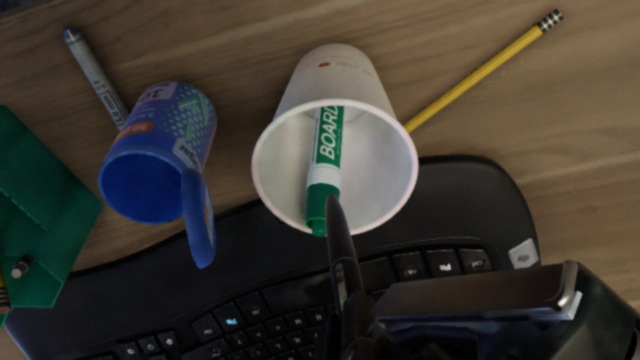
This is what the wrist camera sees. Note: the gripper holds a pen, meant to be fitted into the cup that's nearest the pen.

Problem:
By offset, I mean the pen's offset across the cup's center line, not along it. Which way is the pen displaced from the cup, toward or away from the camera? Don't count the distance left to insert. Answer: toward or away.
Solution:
toward

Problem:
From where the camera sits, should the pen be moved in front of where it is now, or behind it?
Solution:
behind

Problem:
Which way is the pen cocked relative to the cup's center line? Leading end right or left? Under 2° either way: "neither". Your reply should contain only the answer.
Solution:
Left

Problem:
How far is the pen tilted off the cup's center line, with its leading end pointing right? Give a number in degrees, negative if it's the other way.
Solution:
-4

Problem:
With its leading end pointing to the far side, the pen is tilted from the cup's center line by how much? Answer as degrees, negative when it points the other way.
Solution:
16

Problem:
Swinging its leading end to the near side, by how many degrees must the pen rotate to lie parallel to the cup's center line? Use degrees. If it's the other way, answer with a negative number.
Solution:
16
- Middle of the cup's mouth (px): (334,174)
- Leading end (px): (331,198)
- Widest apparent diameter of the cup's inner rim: 154 px
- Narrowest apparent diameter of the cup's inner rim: 126 px
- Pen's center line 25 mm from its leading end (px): (335,219)
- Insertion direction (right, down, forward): [0.02, -0.59, 0.80]
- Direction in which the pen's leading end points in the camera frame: [-0.05, -0.35, 0.94]
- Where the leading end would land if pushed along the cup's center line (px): (331,165)
